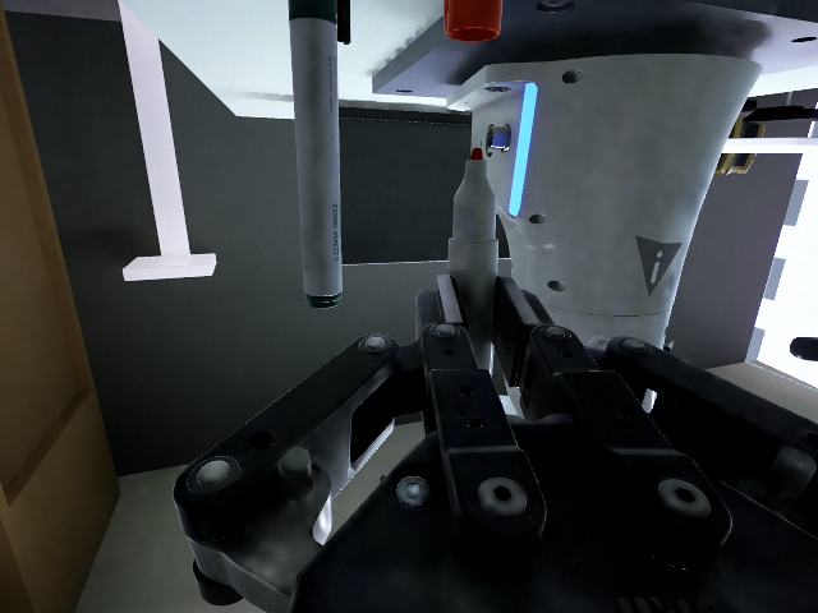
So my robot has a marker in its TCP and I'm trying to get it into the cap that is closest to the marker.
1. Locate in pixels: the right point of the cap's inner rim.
x=496, y=33
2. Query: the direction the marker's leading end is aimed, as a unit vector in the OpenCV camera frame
[0.01, -0.97, -0.24]
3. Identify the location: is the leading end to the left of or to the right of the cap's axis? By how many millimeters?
right, 3 mm
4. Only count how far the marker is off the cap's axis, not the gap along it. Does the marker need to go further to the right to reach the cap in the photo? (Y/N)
N
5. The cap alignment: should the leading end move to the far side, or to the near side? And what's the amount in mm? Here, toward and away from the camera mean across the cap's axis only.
far side, 5 mm
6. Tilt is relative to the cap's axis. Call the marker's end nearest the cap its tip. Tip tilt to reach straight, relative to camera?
4° toward the camera.
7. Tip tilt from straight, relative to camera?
4° away from the camera.
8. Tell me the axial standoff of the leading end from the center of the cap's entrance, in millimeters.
34 mm
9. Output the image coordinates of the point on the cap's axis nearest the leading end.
x=467, y=148
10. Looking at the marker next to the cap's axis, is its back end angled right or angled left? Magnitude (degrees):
right, 1°
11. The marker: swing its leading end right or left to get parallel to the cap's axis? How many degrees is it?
right, 1°
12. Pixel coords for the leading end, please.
x=477, y=147
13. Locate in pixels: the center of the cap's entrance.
x=473, y=34
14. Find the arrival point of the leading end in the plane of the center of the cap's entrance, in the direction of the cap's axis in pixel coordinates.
x=484, y=29
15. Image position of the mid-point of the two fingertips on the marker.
x=469, y=301
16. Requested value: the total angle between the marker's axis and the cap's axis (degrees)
4°
